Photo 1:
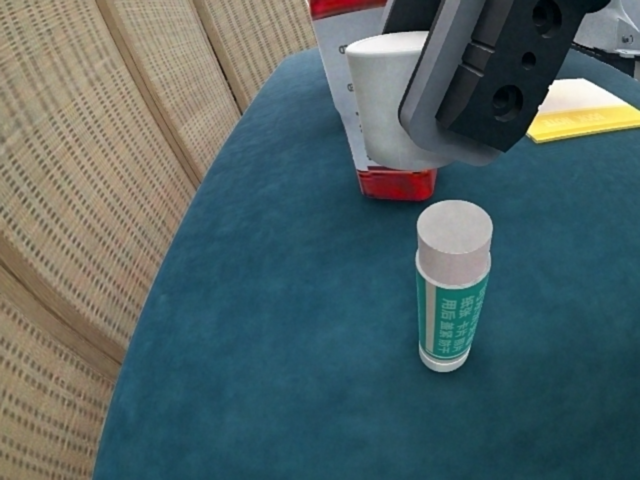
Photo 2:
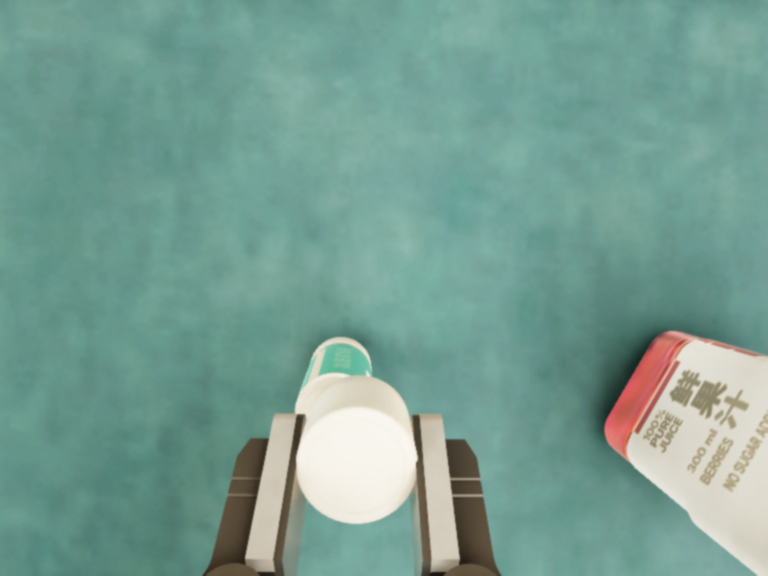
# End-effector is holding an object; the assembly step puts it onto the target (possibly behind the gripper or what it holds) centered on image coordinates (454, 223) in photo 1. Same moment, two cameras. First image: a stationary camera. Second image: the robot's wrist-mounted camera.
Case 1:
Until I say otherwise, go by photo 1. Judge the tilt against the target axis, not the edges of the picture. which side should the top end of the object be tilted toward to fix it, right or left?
left
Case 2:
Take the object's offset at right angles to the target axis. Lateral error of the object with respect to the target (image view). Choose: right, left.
Left
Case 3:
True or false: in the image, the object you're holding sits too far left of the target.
True
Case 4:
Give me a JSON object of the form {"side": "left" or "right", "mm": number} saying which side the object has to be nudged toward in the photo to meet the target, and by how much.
{"side": "right", "mm": 9.3}
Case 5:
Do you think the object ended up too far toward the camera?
No
